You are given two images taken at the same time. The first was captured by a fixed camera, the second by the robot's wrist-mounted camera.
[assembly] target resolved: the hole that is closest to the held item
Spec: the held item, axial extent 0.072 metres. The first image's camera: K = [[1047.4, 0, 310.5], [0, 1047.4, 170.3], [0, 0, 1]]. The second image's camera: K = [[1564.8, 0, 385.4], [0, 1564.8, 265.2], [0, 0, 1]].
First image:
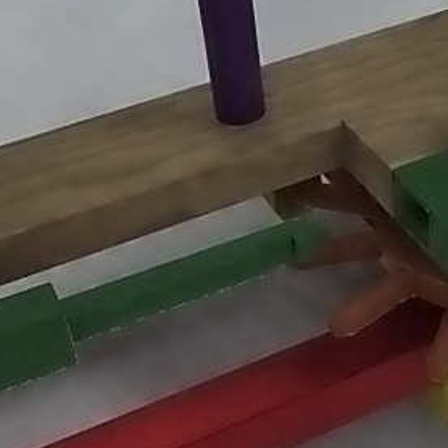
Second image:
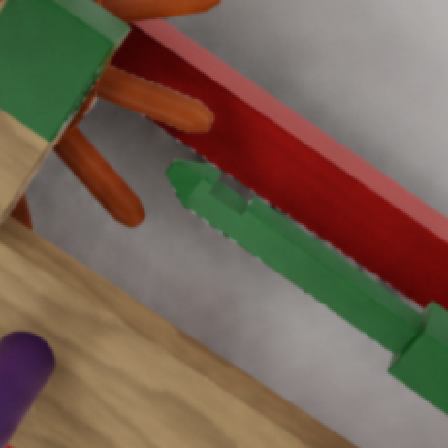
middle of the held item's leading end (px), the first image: [326, 230]
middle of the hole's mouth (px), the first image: [415, 217]
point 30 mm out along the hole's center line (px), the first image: [217, 294]
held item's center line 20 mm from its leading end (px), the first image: [187, 278]
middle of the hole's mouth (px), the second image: [86, 91]
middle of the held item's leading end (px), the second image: [169, 165]
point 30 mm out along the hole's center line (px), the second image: [290, 229]
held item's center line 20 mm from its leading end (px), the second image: [303, 260]
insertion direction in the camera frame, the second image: [-0.82, -0.55, -0.16]
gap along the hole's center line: 13.2 mm
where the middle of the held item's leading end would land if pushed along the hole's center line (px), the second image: [76, 103]
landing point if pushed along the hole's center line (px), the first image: [411, 197]

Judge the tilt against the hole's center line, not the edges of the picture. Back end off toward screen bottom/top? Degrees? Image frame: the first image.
Toward screen top, 2°

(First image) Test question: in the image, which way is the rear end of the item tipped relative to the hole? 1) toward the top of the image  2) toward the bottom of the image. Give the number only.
1

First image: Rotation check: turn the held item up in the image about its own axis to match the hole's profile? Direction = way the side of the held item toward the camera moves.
no

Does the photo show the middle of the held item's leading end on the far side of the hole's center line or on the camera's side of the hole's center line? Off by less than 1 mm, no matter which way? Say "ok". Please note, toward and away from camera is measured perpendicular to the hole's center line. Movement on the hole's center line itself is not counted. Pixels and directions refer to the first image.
camera's side

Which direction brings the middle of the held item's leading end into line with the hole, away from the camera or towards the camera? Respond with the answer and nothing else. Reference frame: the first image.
away

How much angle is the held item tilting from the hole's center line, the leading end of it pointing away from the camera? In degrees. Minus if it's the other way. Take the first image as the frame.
0

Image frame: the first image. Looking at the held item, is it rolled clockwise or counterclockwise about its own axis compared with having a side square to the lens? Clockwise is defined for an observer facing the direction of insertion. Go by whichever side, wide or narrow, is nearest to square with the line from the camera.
clockwise
